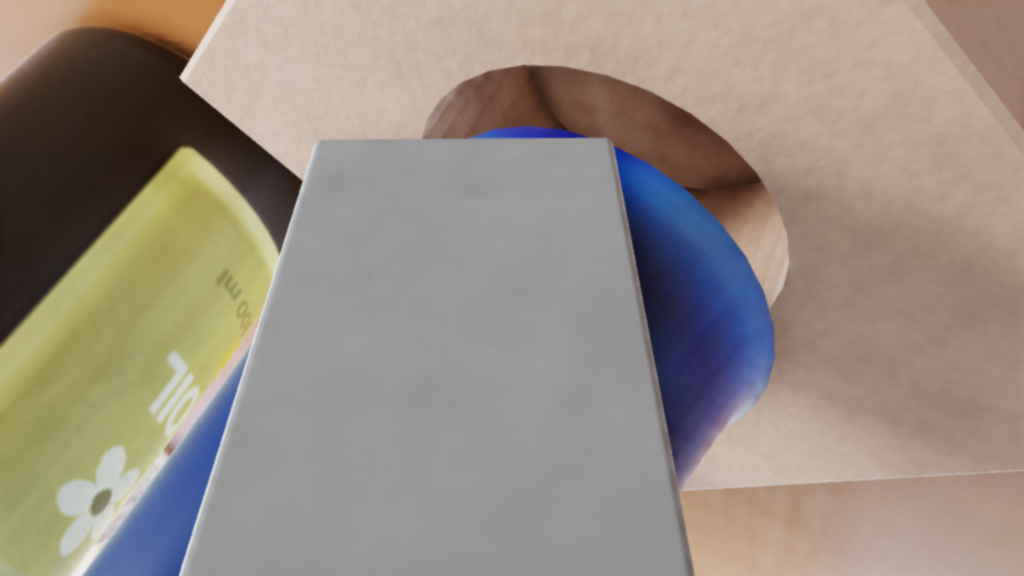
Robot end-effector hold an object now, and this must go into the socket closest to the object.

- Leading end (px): x=580, y=300
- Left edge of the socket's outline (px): x=421, y=140
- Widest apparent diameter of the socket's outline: 391 px
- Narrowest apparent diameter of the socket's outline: 240 px
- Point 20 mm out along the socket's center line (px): x=525, y=356
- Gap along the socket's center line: 13.5 mm
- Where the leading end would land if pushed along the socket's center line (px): x=623, y=210
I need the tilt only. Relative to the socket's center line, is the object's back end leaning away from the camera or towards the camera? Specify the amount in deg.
Towards, 8°
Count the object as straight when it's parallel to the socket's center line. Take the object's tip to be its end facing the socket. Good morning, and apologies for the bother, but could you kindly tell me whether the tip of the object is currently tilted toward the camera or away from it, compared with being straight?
Away
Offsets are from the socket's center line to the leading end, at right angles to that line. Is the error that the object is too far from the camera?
No
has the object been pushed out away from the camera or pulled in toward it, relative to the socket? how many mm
pulled in toward the camera, 5.0 mm
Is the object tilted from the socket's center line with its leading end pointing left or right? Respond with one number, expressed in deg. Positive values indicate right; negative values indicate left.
9
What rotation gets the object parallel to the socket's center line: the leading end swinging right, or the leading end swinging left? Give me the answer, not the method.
Left
